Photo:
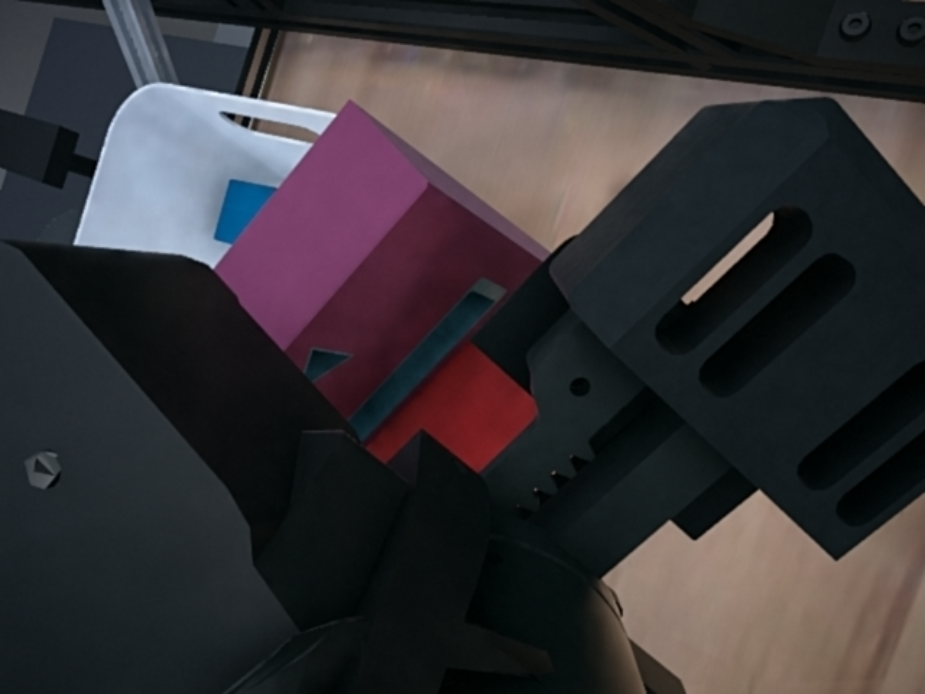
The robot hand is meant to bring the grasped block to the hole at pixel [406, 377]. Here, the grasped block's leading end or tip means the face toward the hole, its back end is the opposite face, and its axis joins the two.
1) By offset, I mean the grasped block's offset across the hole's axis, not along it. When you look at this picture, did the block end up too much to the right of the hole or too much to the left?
right
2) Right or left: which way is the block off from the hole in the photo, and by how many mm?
Right, 1.5 mm
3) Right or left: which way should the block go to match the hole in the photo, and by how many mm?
Left, 1.5 mm
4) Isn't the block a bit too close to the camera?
No
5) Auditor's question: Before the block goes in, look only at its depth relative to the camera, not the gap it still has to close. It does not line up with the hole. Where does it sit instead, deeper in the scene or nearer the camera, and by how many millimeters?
Deeper in the scene, 19.7 mm
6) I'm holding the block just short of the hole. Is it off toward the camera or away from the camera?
It's off away from the camera.
